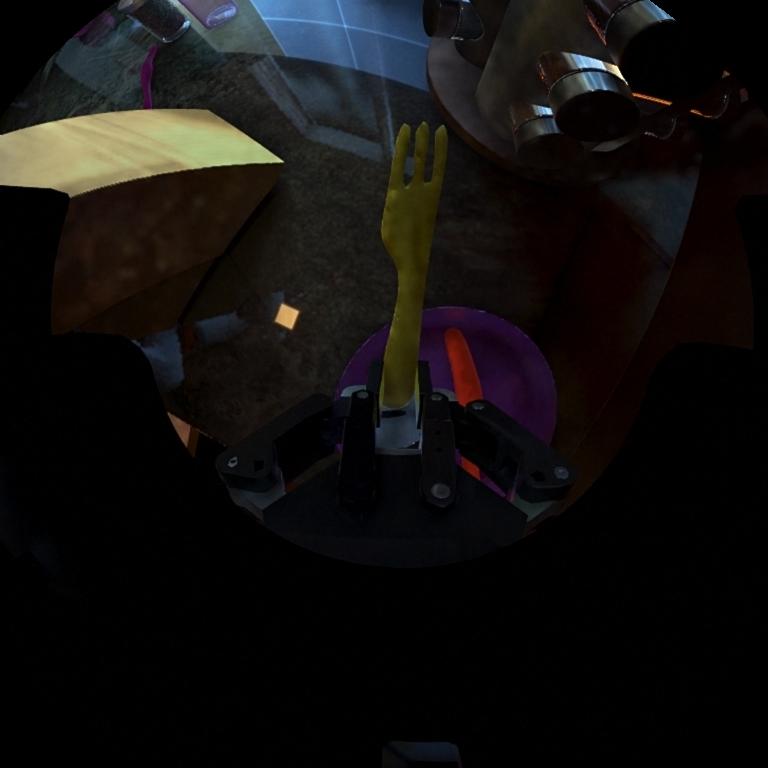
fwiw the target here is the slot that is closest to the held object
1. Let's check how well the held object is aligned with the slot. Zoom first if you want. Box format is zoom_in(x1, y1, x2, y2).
zoom_in(300, 320, 450, 470)
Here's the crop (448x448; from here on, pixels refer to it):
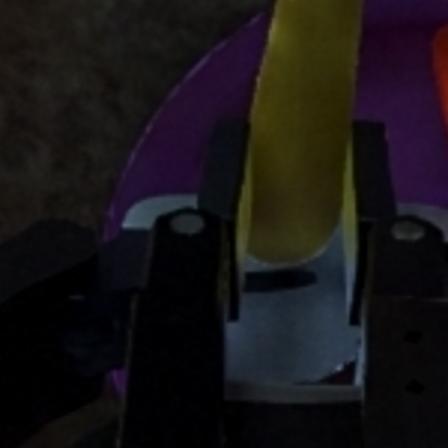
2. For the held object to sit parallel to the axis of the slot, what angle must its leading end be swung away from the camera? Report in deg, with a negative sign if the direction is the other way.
-1
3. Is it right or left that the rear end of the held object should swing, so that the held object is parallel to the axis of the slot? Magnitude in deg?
6° left
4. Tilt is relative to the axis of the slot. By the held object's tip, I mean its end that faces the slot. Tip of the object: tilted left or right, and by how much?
Left by 6°
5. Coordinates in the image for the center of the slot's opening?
(264, 281)
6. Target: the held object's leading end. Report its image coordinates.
(280, 263)
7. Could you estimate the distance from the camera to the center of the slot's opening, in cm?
21.3 cm
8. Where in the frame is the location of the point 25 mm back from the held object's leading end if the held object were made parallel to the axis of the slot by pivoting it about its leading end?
(275, 180)
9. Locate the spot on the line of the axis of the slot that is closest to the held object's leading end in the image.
(263, 263)
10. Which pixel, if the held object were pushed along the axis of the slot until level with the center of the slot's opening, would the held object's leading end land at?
(281, 281)
